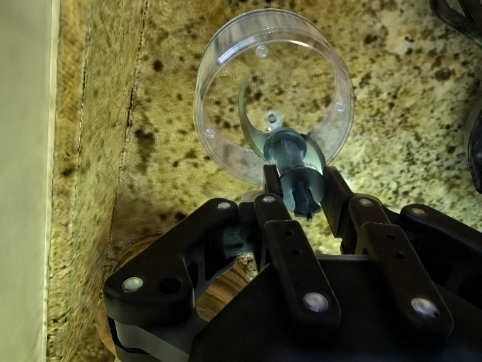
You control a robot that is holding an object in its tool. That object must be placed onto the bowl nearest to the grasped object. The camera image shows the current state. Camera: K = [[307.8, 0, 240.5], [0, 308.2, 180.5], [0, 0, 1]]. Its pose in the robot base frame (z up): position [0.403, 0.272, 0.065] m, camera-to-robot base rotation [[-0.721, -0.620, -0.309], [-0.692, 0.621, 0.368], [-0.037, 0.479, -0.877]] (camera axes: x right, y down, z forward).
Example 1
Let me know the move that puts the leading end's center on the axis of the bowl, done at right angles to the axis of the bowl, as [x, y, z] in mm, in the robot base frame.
[14.3, -6.4, 0.0]
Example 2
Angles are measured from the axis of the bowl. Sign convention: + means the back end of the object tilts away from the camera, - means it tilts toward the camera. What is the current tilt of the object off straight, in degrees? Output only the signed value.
+5
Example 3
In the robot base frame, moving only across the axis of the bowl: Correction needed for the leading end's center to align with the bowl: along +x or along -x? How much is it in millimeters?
14.3 mm +x
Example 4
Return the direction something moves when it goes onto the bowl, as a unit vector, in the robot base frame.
[0.00, 0.00, -1.00]
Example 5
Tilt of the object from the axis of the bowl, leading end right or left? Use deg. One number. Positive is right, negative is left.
-3
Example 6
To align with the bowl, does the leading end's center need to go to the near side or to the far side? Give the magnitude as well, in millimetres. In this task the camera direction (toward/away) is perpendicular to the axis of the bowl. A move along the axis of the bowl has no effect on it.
15.5 mm to the near side
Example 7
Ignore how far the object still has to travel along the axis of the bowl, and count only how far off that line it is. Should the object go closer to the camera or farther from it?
Closer
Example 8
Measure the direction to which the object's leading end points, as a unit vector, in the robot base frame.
[0.10, -0.01, -1.00]
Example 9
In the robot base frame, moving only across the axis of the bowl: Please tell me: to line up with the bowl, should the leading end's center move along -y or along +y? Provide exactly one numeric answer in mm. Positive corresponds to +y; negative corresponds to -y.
-6.4
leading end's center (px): (283, 144)
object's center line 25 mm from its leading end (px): (288, 162)
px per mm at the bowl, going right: 1.5
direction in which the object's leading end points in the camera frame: [-0.03, -0.54, 0.84]
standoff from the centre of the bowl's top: 6.1 mm
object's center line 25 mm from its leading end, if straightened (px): (286, 159)
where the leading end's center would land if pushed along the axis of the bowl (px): (282, 140)
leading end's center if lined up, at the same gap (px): (275, 123)
